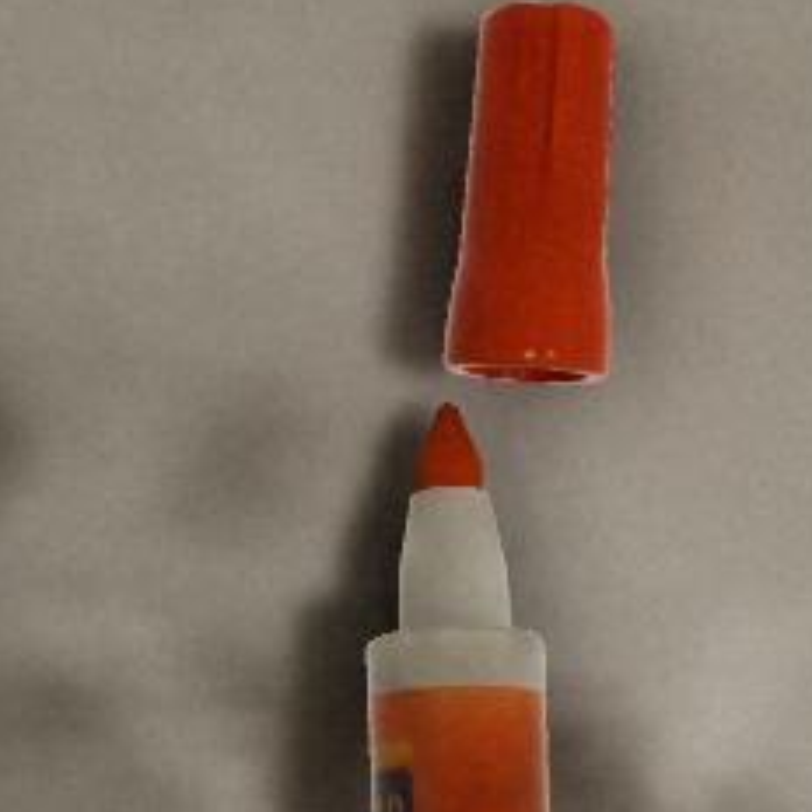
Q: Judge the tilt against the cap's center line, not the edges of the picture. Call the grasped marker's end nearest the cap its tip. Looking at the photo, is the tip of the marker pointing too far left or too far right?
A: It's pointing too far left.

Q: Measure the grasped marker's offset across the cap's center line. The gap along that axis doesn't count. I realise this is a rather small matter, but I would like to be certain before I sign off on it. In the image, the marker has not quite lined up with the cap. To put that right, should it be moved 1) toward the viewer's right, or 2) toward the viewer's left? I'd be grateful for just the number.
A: 1

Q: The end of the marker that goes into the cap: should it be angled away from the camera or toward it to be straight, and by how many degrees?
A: Toward the camera, 13°

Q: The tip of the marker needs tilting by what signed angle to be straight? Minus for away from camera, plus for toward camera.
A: +13°
